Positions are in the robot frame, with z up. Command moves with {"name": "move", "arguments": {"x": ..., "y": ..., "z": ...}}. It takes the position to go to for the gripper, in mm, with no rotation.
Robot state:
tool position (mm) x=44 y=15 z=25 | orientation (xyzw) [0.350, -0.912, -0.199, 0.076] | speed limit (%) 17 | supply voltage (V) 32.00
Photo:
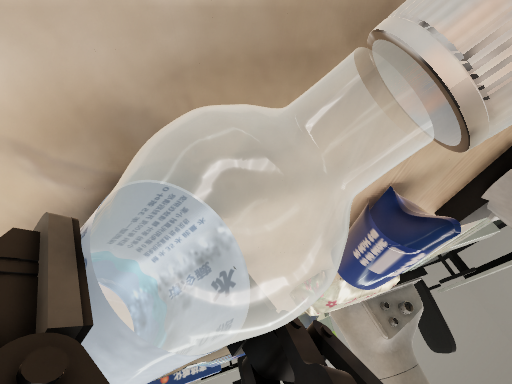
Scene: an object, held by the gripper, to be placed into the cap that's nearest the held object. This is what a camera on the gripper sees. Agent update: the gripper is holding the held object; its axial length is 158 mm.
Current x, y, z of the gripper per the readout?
x=44 y=15 z=25
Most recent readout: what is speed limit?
17%
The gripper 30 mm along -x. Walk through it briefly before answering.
Now at x=44 y=15 z=25
Move by x=-30 y=0 z=0
x: 44 - 30 = 14
y: 15 + 0 = 15
z: 25 + 0 = 25
=> {"name": "move", "arguments": {"x": 14, "y": 15, "z": 25}}
